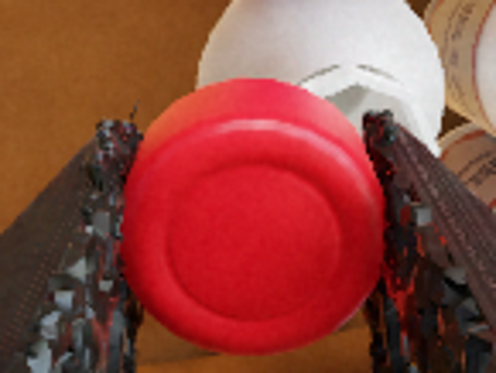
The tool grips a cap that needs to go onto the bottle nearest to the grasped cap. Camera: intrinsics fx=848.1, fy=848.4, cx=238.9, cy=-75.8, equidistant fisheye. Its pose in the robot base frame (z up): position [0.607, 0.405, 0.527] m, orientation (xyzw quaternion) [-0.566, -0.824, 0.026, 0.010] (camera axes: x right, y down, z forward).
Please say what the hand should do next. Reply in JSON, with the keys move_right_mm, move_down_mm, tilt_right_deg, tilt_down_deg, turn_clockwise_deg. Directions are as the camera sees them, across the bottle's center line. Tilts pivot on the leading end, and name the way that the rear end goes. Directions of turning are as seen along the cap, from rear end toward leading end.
{"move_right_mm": 15.1, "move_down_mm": -0.2, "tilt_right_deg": -1, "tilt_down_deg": -6, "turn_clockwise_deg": 0}
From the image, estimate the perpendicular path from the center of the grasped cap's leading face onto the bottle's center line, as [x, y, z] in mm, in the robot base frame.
[-5.6, 14.0, 0.0]
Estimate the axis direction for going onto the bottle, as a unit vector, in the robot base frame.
[0.00, 0.00, -1.00]
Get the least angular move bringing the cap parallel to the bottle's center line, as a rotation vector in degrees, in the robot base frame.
[3, -6, 0]
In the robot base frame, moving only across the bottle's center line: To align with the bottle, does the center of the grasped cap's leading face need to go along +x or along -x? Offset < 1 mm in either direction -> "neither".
-x
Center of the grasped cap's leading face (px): [251, 197]
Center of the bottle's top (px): [356, 155]
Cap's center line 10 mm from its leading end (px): [252, 231]
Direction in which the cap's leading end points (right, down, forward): [0.00, -0.06, 1.00]
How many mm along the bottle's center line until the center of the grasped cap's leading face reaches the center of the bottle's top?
Unclear from nearly end-on: probably 18 to 31 mm. A side view would help.
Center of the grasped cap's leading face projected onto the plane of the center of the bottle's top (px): [251, 158]
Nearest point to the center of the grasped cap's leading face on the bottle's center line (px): [378, 193]
